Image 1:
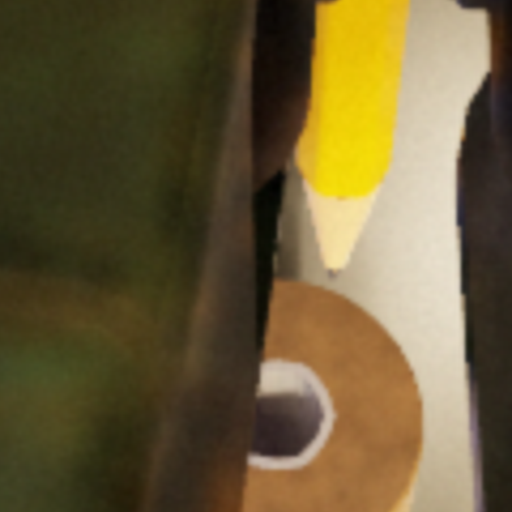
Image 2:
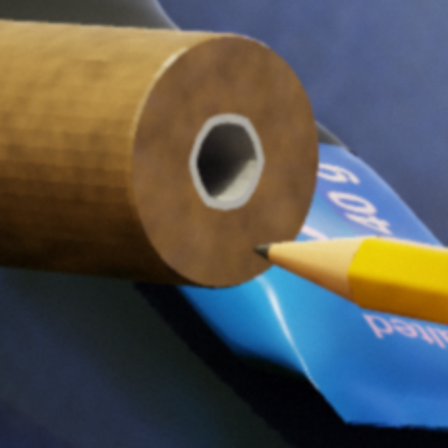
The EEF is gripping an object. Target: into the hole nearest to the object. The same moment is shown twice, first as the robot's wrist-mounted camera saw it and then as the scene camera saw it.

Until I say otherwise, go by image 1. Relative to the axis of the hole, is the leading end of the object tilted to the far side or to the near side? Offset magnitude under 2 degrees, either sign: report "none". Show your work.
If it were straight, the object would be seen about 28° from end-on
It's seen about 32° from end-on
Its rear end leans 32 - 28 = 4° to the far side, so its leading end points to the near side
Answer: near side

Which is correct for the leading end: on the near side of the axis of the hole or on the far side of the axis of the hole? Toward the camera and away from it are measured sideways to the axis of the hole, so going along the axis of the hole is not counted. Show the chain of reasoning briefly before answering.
Image 1: leading end at (333, 278), hole at (277, 413)
Image 2: leading end at (254, 249), hole at (227, 161)
Let g be the gap along the axis, d the offset away from image 1's camera, and s the offset to the right in image 1
s ≈ 3.9 mm
In image 1 it looks 11.0 mm out along the axis: 0.41 g + 0.91 d - 0.03 s = 11.0
In image 2 it looks 3.4 mm out along the axis: 0.68 g + 0.03 d - 0.74 s = 3.4
Solving: g = 8.9 mm, d = 8.2 mm
Answer: far side

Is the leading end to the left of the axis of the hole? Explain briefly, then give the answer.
Leading end at (333, 278), hole at (277, 413)
Gap along the axis ≈ 8.9 mm
Pushed straight in, it lands at (328, 327)
Its miss has a component of 44.6 px right
Scale that way ≈ 11.43 px/mm
Offset = 44.6 / 11.43 = 3.9 mm
Answer: no
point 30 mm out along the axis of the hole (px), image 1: (286, 236)
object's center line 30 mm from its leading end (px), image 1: (352, 56)
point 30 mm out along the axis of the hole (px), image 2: (440, 179)
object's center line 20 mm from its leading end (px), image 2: (397, 277)
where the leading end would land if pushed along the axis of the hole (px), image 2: (192, 243)

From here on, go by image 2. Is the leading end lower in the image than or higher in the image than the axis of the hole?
lower

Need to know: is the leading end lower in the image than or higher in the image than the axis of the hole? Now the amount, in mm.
lower, 8.4 mm

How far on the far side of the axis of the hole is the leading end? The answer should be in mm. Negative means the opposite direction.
-3.5
